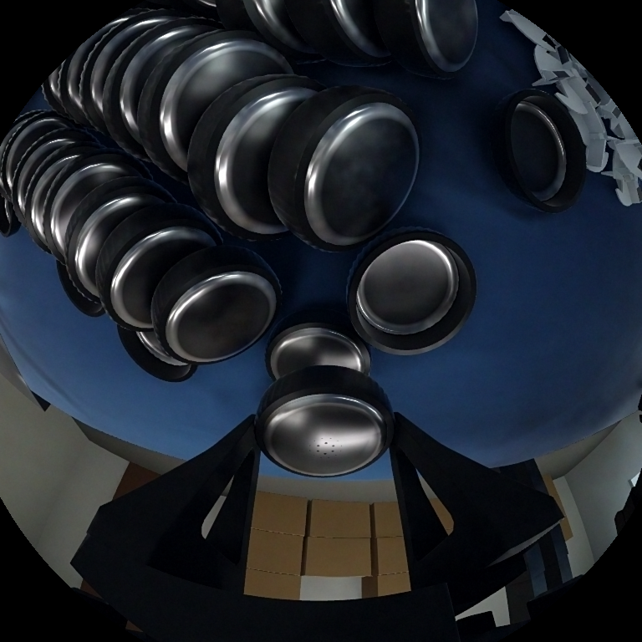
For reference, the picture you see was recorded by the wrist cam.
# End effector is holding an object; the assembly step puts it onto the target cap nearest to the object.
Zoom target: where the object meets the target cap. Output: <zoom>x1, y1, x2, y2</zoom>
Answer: <zoom>220, 300, 430, 510</zoom>
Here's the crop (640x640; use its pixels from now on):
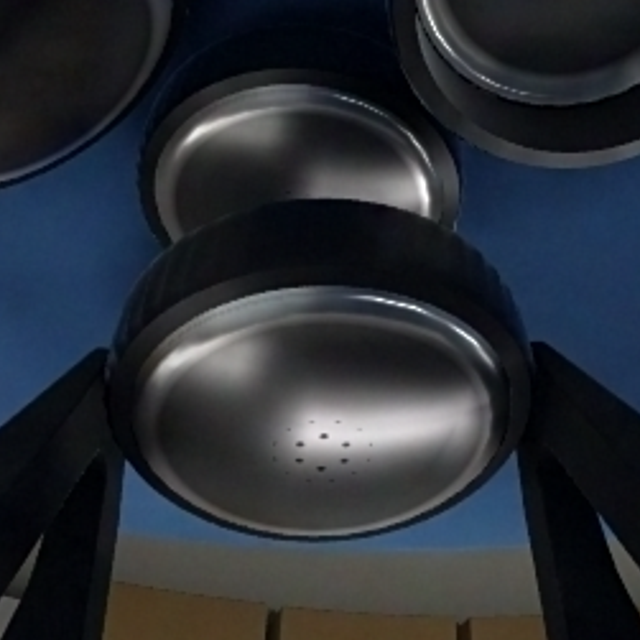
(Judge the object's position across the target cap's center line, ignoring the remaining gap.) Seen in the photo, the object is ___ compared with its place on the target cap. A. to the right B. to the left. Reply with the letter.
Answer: A
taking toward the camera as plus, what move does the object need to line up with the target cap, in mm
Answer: +2 mm
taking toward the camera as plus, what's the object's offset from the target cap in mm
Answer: -2 mm
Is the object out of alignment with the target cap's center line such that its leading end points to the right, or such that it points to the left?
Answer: Left
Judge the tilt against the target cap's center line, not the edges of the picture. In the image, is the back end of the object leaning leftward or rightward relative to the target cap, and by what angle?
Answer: Rightward, 2.9°
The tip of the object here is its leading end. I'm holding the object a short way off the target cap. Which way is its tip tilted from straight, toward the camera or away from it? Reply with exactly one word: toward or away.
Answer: away
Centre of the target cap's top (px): (296, 220)
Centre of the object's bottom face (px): (319, 364)
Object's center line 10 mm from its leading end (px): (321, 416)
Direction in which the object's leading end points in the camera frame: [-0.02, -0.37, 0.93]
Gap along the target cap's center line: 28 mm
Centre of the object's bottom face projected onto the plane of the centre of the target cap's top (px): (324, 231)
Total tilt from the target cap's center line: 10.1 degrees
